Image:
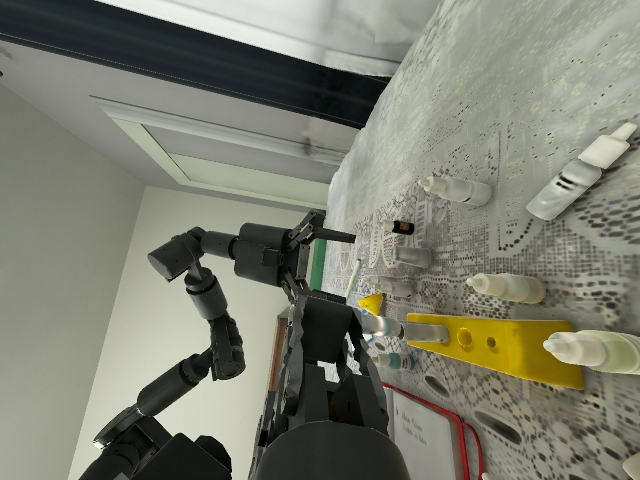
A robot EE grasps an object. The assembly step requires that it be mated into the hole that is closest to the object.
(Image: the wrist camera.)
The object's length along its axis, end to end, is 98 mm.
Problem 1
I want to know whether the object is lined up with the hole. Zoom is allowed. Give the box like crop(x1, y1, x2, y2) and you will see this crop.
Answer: crop(340, 250, 500, 410)
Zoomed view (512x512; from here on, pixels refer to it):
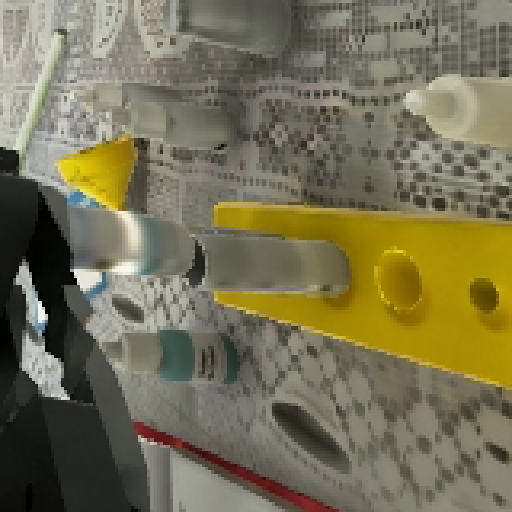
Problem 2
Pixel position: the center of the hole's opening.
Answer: [397, 279]
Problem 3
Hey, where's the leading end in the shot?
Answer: [182, 249]
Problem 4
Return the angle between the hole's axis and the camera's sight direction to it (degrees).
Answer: 48°
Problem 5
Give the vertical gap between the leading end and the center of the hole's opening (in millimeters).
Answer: 66.2 mm
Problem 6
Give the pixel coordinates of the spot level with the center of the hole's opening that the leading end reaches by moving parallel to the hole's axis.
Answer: [388, 268]
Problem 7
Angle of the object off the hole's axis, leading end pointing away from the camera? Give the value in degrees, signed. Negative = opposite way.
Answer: +9
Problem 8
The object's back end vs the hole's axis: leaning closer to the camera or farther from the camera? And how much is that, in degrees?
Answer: closer, 9°
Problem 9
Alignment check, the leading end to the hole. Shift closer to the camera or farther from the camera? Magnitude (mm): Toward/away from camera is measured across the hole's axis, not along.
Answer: closer, 3.0 mm
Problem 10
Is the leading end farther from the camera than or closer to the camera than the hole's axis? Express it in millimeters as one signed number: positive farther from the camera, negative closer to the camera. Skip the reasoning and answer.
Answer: +3.0
